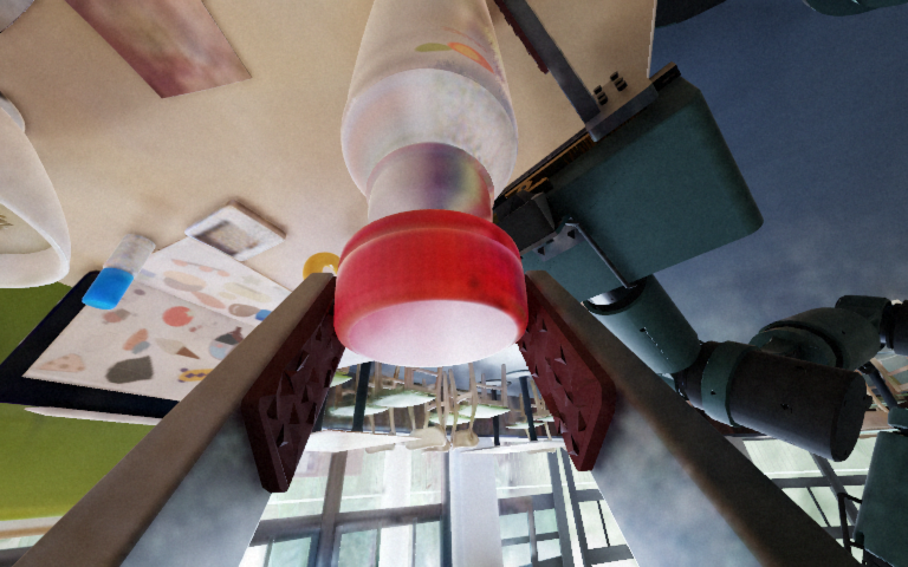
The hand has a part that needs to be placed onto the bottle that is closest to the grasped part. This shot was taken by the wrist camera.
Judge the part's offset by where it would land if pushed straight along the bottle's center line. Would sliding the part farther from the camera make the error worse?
No
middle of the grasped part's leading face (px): [432, 272]
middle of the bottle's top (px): [431, 232]
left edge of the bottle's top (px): [368, 231]
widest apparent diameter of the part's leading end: 179 px
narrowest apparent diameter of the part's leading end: 104 px
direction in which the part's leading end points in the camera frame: [-0.06, -0.84, 0.53]
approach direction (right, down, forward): [-0.04, -0.84, 0.54]
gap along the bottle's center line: 0.020 m
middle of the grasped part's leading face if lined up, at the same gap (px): [430, 289]
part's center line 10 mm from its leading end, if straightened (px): [431, 309]
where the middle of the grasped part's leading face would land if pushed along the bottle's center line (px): [432, 212]
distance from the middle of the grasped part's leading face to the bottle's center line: 0.008 m
